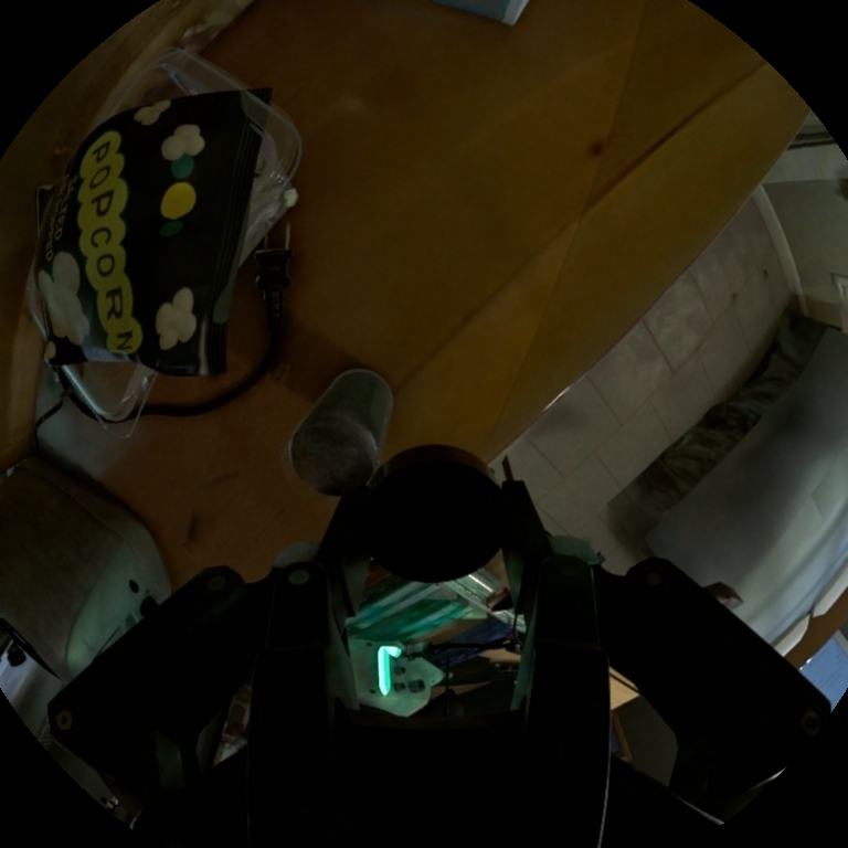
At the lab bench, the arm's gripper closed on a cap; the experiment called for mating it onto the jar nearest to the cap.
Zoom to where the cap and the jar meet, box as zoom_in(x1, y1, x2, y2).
zoom_in(250, 340, 710, 800)
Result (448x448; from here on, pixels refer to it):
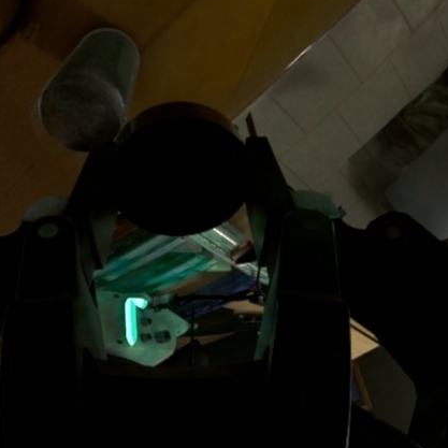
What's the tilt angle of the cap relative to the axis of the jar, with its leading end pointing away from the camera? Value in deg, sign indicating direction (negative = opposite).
4.6
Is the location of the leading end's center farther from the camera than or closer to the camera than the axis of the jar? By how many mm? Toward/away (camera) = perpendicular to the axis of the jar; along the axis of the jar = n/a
closer, 13 mm
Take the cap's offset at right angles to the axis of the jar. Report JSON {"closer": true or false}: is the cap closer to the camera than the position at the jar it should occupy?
{"closer": true}
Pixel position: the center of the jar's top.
[79, 117]
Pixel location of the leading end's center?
[178, 162]
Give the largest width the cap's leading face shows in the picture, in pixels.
133 px
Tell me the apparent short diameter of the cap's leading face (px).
112 px
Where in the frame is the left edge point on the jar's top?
[40, 107]
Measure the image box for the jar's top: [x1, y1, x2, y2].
[40, 79, 120, 151]
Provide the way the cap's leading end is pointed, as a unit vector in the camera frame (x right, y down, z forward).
[-0.04, -0.31, 0.95]
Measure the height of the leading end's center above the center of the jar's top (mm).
36 mm
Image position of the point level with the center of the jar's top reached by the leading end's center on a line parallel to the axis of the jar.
[176, 113]
